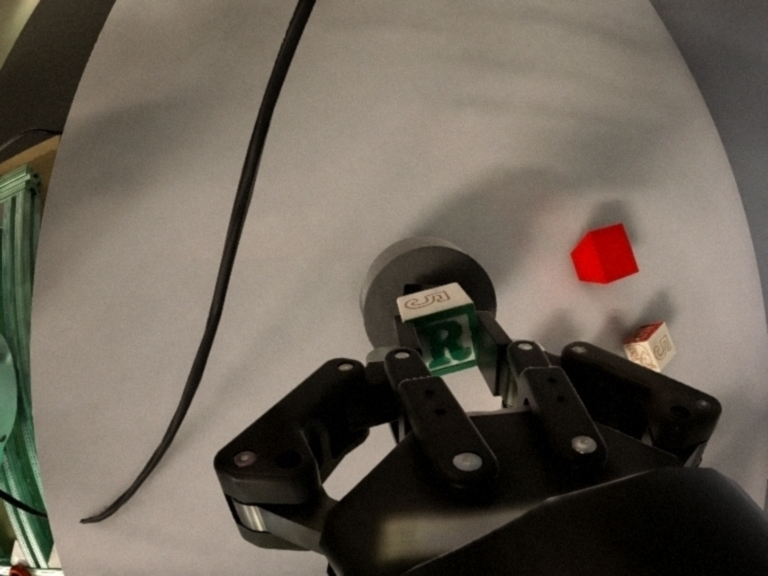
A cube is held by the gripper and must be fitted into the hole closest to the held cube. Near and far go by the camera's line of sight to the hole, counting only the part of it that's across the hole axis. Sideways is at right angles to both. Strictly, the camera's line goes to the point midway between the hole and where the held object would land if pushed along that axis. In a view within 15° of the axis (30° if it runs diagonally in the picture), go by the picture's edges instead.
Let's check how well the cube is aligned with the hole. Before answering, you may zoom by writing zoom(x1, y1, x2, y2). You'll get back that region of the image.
zoom(370, 230, 510, 370)
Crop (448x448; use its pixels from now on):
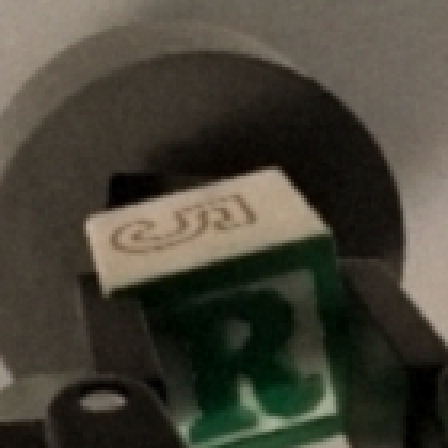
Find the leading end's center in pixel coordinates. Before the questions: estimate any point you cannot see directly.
(202, 281)
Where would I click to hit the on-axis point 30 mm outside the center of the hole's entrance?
(235, 341)
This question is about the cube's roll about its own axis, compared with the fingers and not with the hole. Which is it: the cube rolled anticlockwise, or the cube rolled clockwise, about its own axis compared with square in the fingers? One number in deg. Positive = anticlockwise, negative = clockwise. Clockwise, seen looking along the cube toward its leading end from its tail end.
13
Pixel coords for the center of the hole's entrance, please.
(198, 269)
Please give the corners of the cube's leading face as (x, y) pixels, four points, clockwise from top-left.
(82, 216), (279, 164), (315, 342), (128, 392)
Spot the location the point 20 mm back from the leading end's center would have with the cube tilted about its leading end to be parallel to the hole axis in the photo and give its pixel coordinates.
(228, 332)
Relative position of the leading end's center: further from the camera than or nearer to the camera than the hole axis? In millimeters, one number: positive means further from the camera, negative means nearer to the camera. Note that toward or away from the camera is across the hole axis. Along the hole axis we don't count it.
-3
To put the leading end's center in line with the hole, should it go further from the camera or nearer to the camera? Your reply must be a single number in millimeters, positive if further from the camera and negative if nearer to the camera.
3
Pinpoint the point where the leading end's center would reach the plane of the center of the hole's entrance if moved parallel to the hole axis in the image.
(187, 253)
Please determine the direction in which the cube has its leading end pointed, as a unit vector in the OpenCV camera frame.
[-0.04, -0.28, 0.96]
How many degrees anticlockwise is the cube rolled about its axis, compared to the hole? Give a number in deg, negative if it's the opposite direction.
18
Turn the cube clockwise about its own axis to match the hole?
Yes
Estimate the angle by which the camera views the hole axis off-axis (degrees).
23
